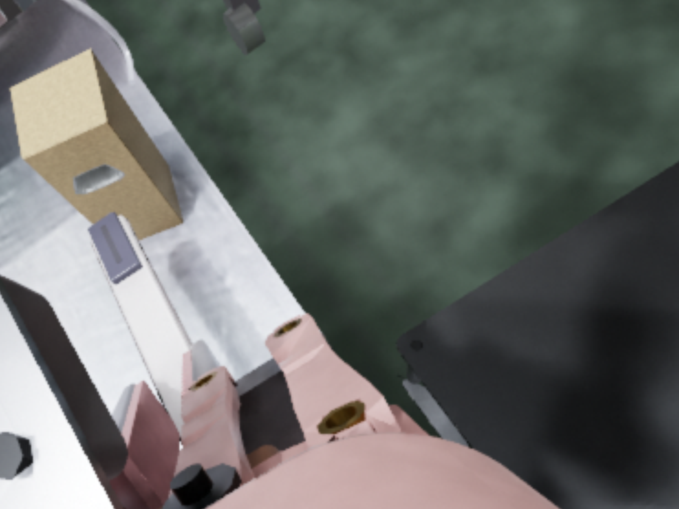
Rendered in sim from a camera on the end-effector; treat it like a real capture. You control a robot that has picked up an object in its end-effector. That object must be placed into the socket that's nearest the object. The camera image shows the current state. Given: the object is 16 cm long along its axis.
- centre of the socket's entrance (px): (95, 179)
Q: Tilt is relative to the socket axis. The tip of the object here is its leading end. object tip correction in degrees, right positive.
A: 9.7
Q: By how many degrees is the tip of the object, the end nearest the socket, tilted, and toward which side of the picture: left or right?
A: 9.7° to the left
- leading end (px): (104, 225)
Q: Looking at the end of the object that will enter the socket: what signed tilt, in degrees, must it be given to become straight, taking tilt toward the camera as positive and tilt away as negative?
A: 14.3°
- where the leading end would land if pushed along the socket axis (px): (94, 174)
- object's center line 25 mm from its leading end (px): (127, 272)
